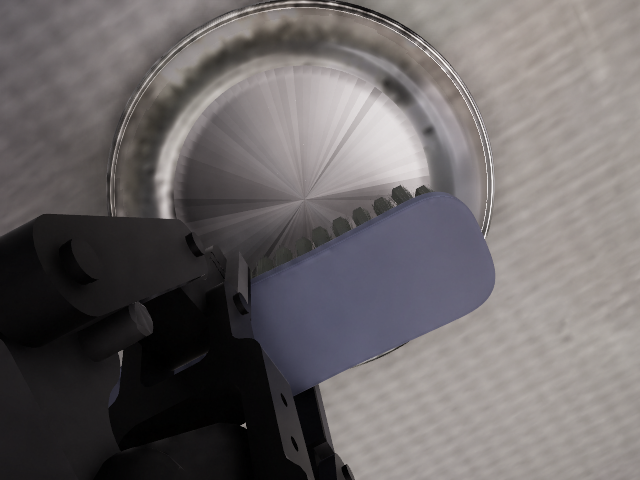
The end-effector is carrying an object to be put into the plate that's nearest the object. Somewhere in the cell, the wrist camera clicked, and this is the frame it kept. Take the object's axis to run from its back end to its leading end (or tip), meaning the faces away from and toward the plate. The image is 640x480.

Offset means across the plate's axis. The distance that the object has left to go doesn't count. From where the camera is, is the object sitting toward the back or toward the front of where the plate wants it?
back
